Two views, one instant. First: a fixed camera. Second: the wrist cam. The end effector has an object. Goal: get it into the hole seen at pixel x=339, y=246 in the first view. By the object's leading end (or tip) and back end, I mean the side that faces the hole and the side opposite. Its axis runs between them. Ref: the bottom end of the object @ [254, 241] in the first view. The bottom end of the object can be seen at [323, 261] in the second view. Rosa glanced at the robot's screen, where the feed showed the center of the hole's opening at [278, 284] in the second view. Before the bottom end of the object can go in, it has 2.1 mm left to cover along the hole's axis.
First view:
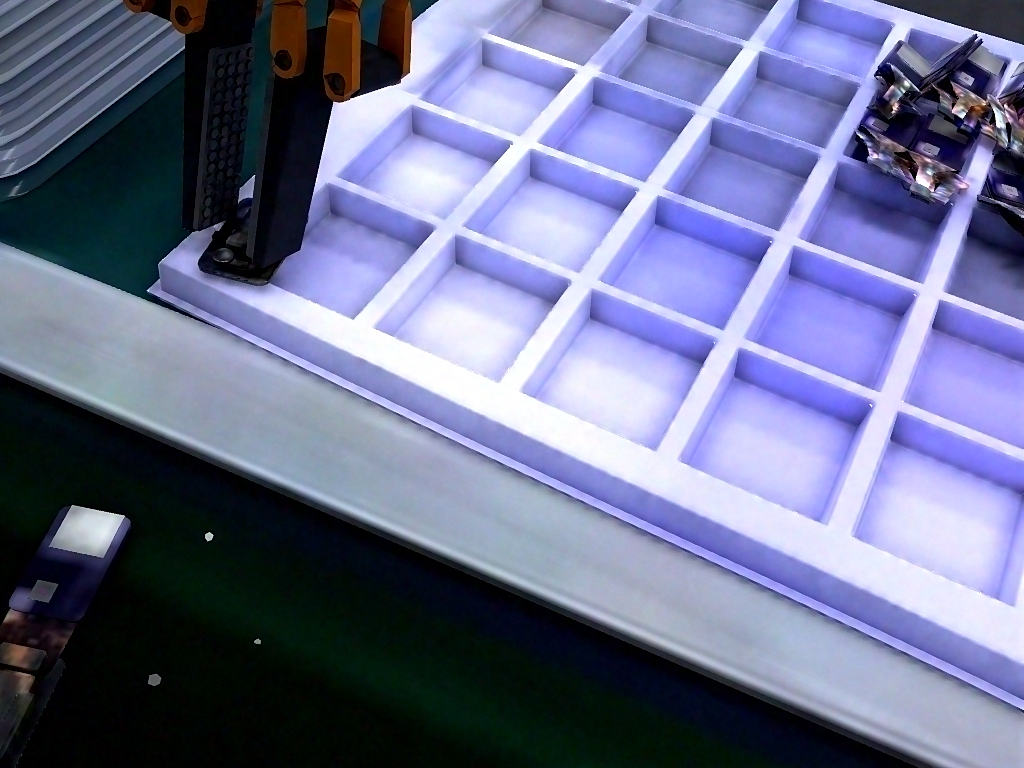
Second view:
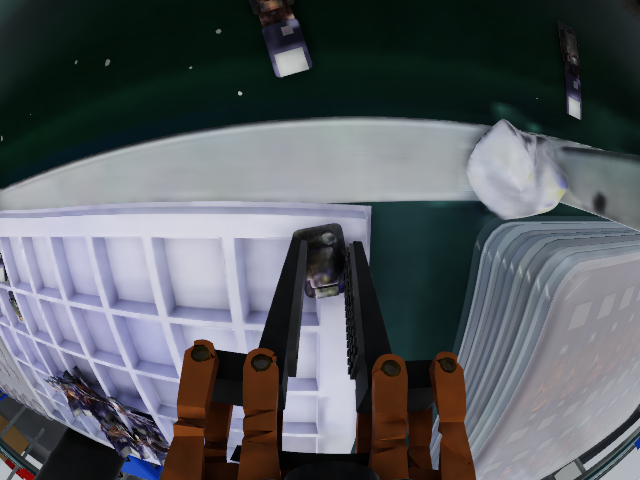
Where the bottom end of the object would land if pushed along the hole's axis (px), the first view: [255, 246]
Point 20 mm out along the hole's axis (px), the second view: [273, 302]
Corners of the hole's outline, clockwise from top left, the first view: [235, 267], [327, 182], [437, 226], [353, 319]
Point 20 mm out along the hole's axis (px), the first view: [336, 201]
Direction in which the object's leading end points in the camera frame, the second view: [0.00, -0.28, 0.96]

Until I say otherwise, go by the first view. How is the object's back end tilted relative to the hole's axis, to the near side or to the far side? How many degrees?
Near side, 1°

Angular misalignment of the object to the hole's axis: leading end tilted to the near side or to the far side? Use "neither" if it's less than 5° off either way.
neither
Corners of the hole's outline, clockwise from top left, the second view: [233, 237], [321, 238], [320, 325], [243, 323]

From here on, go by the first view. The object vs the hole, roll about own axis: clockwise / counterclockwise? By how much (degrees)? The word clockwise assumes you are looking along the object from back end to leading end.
Counterclockwise, 12°
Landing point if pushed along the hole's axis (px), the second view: [322, 260]
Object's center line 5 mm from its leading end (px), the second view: [323, 265]
